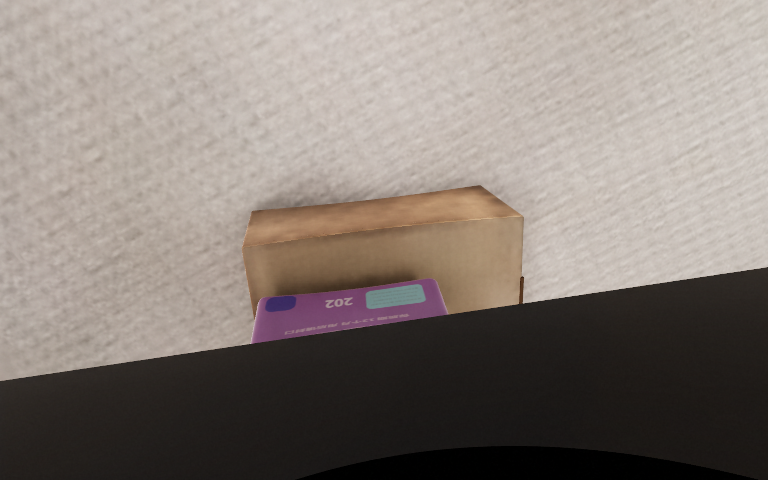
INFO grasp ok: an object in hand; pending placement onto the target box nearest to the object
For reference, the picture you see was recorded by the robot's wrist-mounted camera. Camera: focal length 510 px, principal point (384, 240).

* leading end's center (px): (358, 346)
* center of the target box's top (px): (395, 328)
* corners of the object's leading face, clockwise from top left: (259, 295), (434, 270), (445, 390), (290, 414)
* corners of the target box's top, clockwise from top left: (240, 244), (527, 213), (521, 396), (273, 433)
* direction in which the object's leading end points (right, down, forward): [-0.08, -0.42, 0.91]

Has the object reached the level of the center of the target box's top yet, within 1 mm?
no
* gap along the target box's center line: 8.3 mm
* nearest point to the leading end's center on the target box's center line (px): (398, 338)
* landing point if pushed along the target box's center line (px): (356, 335)

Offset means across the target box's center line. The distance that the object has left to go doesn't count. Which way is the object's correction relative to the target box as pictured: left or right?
Right

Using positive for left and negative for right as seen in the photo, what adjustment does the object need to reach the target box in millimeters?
-16.7 mm

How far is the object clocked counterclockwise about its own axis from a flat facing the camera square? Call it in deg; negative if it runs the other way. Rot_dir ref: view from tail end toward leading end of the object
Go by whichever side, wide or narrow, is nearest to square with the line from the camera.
+6

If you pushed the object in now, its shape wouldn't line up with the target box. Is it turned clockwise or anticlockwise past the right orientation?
It's turned anticlockwise past it.

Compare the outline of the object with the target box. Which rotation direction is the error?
Counterclockwise

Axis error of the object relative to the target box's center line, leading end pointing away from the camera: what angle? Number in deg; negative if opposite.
-4

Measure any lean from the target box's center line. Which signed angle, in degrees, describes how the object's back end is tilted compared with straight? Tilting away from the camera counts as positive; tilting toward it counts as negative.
+4°

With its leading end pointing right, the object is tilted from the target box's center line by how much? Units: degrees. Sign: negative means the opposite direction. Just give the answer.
+4
